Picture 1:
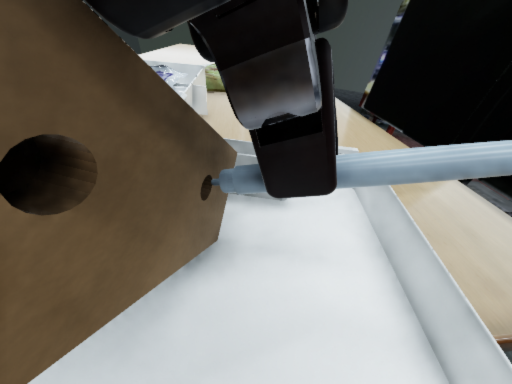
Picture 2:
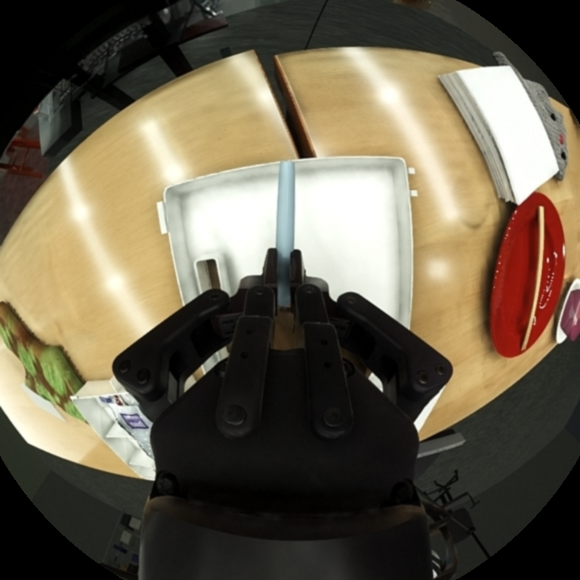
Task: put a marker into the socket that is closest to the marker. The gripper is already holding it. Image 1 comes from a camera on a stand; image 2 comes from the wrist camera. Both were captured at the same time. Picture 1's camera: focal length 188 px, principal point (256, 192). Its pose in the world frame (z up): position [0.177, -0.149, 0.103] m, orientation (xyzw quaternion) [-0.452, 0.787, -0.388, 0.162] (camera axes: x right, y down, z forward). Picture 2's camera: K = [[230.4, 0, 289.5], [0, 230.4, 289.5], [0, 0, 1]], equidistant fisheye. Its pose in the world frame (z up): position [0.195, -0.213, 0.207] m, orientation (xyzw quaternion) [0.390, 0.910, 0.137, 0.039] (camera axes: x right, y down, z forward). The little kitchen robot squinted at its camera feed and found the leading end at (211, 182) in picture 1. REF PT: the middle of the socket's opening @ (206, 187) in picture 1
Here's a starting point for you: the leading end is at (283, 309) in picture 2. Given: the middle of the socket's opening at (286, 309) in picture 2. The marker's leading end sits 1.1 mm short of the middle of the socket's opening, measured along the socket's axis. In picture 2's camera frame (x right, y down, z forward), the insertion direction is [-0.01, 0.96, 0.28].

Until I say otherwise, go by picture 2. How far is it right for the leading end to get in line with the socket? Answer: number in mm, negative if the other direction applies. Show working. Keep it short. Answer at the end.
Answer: Leading end at (283, 309), socket at (286, 309)
Gap along the axis ≈ 1.1 mm
Pushed straight in, it lands at (283, 310)
Its miss has a component of 3.1 px left
Scale that way ≈ 1.39 px/mm
Offset = 3.1 / 1.39 = 2.2 mm
Final answer: 2.2

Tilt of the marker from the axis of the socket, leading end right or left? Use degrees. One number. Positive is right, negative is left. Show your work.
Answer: Leading end at (283, 309)
50 mm back along its center line: (285, 245)
If it were straight, that would be at (283, 238)
The difference has a component of 1.5 px right
At about 1.59 px/mm, that's 1.5 / 1.59 = 0.9 mm
Its rear end leans asin(0.9 / 50) = 1° that way, so its leading end points left
Final answer: -1

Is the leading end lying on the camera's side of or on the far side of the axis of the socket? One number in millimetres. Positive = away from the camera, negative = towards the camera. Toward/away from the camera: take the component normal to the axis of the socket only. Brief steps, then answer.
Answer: Picture 2: leading end at (283, 309), socket at (286, 309)
Picture 1: leading end at (211, 182), socket at (206, 187)
Let g be the gap along the axis, d the offset away from picture 2's camera, and s the offset to the right in picture 2
s ≈ -2.2 mm
In picture 2 it looks 0.5 mm out along the axis: 0.93 g + 0.36 d = 0.5
In picture 1 it looks -2.6 mm across the axis (down is positive): 0.74 d + 0.67 s = -2.6
Solving: g = 1.1 mm, d = -1.5 mm
Final answer: -1.5

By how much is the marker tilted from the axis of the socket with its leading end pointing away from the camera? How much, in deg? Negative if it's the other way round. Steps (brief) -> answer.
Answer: If it were straight, the marker would be seen about 69° from end-on
It's seen about 48° from end-on
Its rear end leans 69 - 48 = 21° towards the camera, so its leading end points away from the camera
Final answer: 21
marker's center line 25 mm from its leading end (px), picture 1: (268, 177)
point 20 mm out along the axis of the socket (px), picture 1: (253, 198)
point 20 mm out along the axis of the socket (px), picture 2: (286, 282)
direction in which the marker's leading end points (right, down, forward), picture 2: [-0.04, 0.80, 0.60]
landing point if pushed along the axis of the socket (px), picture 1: (208, 181)

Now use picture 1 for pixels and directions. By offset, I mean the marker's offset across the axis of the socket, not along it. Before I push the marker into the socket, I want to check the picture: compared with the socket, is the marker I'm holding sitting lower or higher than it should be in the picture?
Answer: higher

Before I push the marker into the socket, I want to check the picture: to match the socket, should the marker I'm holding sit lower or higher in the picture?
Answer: lower

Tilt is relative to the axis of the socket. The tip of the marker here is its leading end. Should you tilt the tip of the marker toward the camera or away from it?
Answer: toward
